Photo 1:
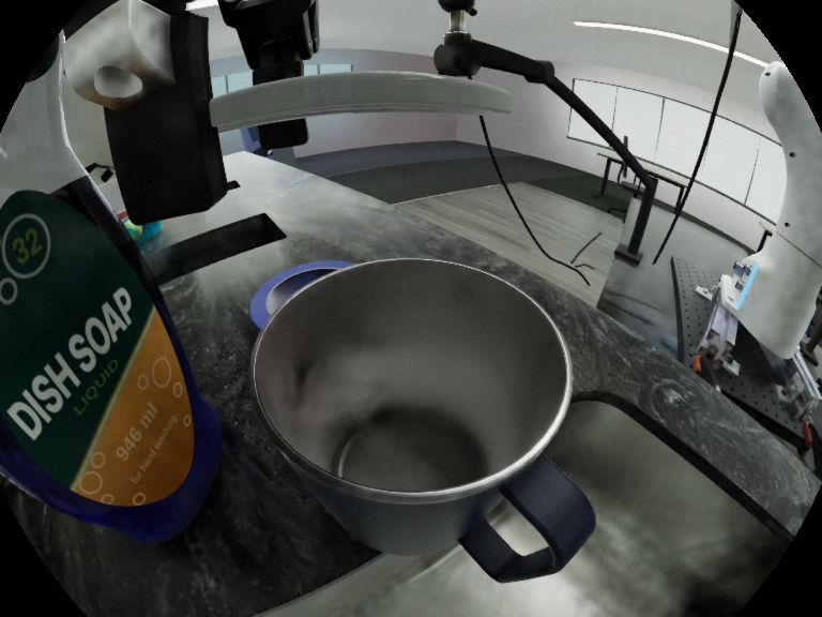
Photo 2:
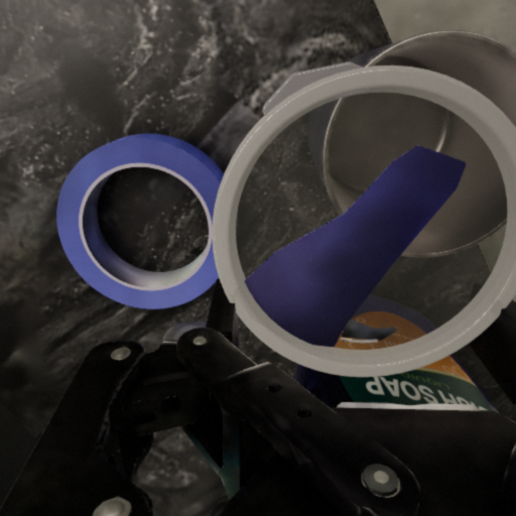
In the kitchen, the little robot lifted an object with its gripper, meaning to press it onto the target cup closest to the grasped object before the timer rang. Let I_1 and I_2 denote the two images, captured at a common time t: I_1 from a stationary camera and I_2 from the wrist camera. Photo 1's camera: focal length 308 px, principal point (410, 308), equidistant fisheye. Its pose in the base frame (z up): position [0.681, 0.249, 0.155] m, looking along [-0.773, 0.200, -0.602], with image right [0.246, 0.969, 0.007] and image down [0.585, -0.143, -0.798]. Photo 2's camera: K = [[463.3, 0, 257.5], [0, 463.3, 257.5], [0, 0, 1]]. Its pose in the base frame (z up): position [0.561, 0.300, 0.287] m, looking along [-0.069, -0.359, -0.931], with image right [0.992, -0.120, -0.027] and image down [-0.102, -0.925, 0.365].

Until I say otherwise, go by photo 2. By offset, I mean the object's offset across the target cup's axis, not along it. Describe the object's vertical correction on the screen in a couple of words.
Move it up
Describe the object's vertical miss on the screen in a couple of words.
Too far down
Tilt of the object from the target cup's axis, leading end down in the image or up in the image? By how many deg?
Down, 0.5 degrees
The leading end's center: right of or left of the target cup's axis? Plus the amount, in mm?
Left, 36.9 mm
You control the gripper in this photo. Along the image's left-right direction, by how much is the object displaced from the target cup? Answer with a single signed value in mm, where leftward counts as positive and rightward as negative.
+36.9 mm
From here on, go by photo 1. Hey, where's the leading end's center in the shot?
(339, 113)
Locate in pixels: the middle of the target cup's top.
(411, 334)
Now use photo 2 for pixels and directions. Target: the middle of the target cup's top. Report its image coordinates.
(434, 153)
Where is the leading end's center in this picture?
(362, 238)
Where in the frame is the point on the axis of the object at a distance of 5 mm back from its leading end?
(365, 244)
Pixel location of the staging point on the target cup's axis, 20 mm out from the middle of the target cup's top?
(453, 162)
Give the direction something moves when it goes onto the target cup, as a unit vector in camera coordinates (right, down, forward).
[0.03, -0.36, 0.93]
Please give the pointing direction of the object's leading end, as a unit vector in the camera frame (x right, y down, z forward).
[0.03, -0.36, 0.93]
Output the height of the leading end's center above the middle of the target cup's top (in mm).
54.2 mm
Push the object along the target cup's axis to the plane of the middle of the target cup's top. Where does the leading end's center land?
(338, 195)
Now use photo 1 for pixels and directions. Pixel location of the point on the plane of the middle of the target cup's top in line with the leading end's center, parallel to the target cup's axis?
(351, 269)
